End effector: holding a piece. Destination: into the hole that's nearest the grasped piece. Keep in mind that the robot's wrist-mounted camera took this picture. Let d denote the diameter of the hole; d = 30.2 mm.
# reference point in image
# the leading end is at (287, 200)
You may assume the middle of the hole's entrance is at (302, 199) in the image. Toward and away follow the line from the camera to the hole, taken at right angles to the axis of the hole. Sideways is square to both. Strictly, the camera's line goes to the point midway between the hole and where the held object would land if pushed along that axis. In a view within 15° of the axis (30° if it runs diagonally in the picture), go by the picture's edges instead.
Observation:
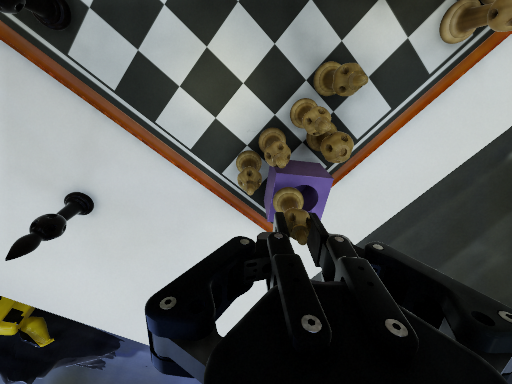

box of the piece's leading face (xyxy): [272, 186, 302, 214]
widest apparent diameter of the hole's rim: 33 px
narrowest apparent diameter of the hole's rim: 27 px
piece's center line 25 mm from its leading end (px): (292, 212)
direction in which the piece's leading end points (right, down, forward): [0.00, -0.34, 0.94]
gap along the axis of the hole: 5.5 mm
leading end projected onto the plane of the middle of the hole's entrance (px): (286, 197)
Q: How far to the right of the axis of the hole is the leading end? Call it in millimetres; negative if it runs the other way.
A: -12.5
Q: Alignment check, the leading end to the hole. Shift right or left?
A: right
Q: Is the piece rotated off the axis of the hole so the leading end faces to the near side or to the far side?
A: far side
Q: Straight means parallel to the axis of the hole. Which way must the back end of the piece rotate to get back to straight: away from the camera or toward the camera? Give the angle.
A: Away from the camera, 8°
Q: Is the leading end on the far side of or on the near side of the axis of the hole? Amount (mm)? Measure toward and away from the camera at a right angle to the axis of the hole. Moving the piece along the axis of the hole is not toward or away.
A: 8.4 mm to the near side
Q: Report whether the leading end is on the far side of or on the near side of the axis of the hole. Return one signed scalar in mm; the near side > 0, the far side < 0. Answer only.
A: 8.4
